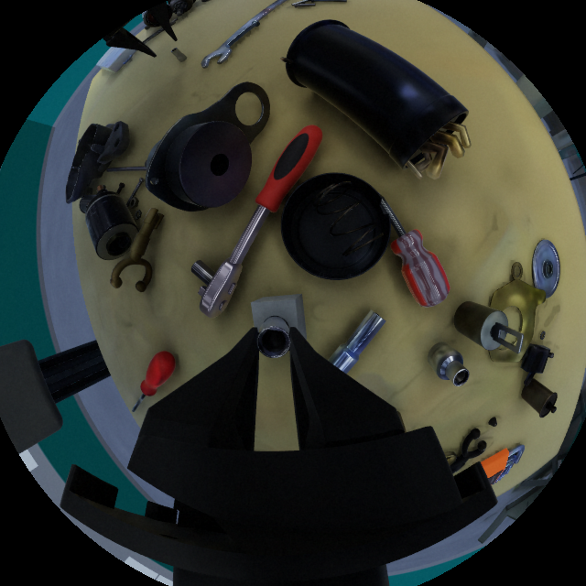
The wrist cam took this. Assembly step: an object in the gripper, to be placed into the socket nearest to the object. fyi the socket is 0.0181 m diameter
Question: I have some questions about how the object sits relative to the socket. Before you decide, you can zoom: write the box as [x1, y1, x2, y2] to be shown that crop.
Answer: [220, 280, 320, 380]
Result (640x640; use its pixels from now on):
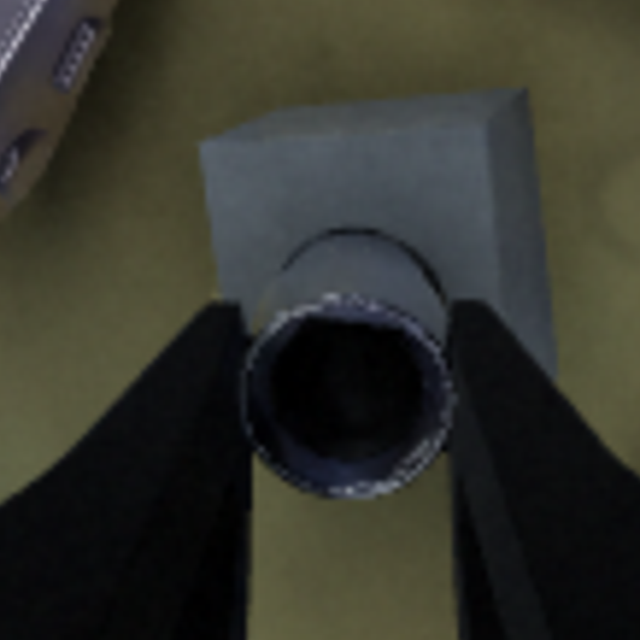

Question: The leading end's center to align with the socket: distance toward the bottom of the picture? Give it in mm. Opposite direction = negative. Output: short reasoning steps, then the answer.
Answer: Leading end at (355, 305), socket at (359, 317)
Gap along the axis ≈ 2.9 mm
Pushed straight in, it lands at (363, 296)
Its miss has a component of 20.8 px toward the top of the picture
Scale that way ≈ 9.84 px/mm
Offset = 20.8 / 9.84 = 2.1 mm
Answer: 2.1

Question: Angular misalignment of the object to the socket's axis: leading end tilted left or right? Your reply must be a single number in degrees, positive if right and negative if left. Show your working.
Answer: Leading end at (355, 305)
20 mm back along its center line: (347, 379)
If it were straight, that would be at (285, 373)
The difference has a component of 59.8 px right
At about 11.71 px/mm, that's 59.8 / 11.71 = 5.1 mm
Its back end leans asin(5.1 / 20) = 15° that way, so its leading end points left
Answer: -15

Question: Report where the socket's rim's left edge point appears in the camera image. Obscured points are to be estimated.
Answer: (271, 310)

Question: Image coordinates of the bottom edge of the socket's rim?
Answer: (361, 404)

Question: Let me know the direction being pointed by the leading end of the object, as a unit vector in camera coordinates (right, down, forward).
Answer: [-0.05, -0.15, 0.99]
